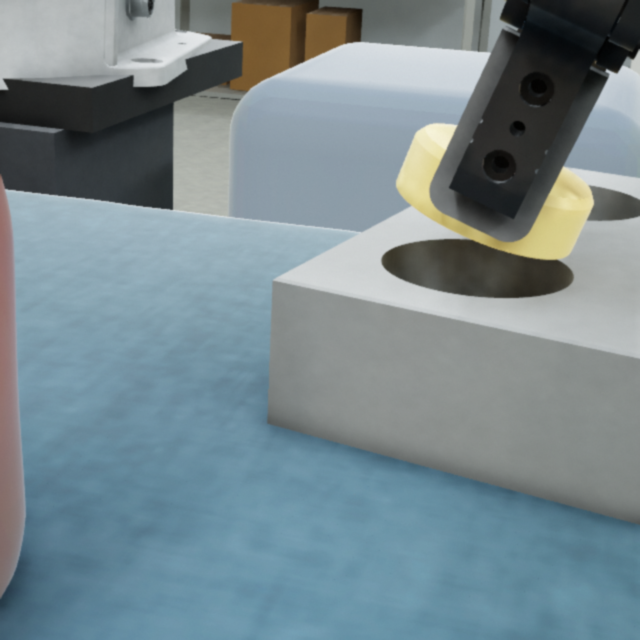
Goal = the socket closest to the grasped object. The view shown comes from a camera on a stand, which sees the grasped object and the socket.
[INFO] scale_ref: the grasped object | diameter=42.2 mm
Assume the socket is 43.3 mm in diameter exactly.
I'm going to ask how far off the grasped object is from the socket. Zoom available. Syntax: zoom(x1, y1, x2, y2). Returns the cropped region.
zoom(290, 80, 640, 430)
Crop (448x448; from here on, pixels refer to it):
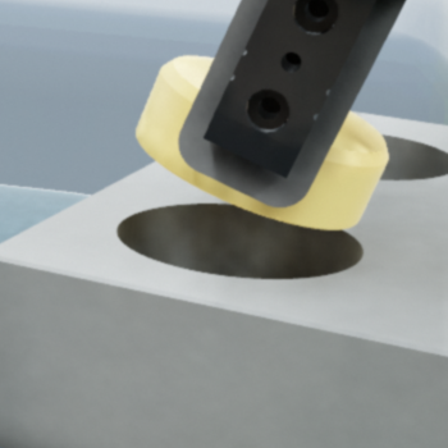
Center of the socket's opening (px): x=239, y=238
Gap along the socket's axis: 11.3 mm
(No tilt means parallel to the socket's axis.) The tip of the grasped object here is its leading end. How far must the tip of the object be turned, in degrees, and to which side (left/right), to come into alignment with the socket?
15.3 degrees, right
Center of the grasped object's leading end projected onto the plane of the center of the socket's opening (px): x=240, y=238
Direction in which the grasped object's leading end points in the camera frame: [-0.31, 0.87, 0.38]
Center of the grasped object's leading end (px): x=246, y=176
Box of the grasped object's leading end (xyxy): [133, 127, 358, 231]
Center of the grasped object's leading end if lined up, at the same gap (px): x=245, y=176
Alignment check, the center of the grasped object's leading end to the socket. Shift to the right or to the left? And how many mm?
Left, 0.2 mm
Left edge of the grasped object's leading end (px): x=133, y=135
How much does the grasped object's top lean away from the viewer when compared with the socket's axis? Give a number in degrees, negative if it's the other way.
-0.9
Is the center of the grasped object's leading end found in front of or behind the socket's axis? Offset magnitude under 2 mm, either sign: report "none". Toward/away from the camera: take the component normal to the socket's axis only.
none
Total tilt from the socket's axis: 15.4°
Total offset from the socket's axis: 0.4 mm
